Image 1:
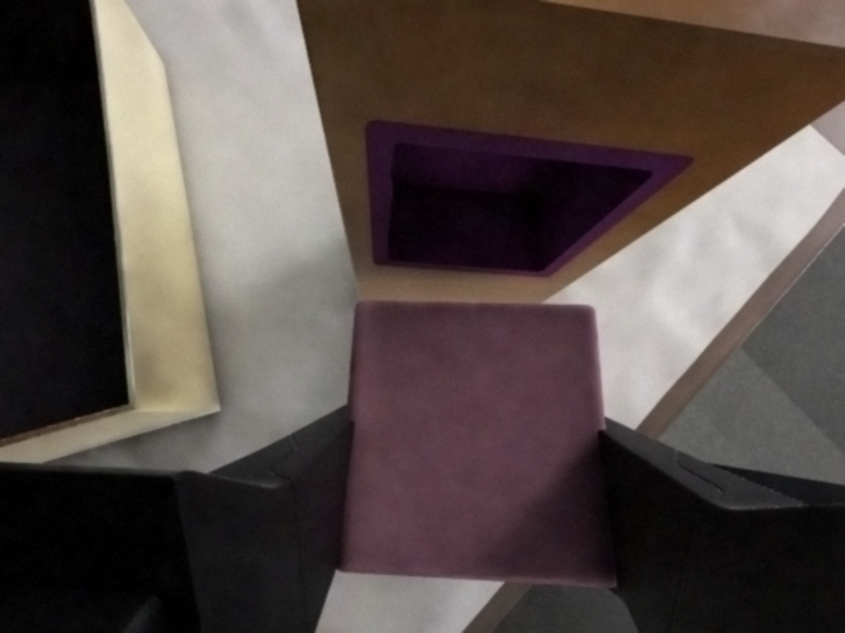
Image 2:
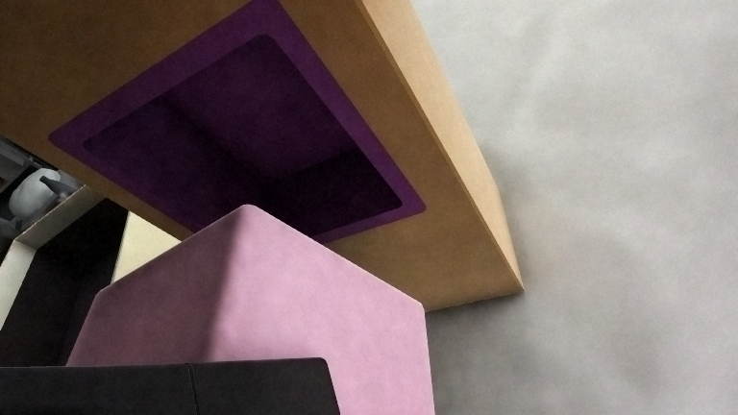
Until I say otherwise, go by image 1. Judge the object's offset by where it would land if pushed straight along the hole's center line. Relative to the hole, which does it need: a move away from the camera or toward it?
toward
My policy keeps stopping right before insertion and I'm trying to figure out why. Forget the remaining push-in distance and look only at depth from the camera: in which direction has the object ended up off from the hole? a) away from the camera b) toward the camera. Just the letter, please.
a
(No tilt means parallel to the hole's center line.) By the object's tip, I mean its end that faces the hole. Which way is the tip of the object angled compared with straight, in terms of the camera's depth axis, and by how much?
Toward the camera, 2°
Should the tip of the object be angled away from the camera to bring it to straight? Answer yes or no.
yes
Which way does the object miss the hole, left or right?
left
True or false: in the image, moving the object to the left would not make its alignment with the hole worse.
False
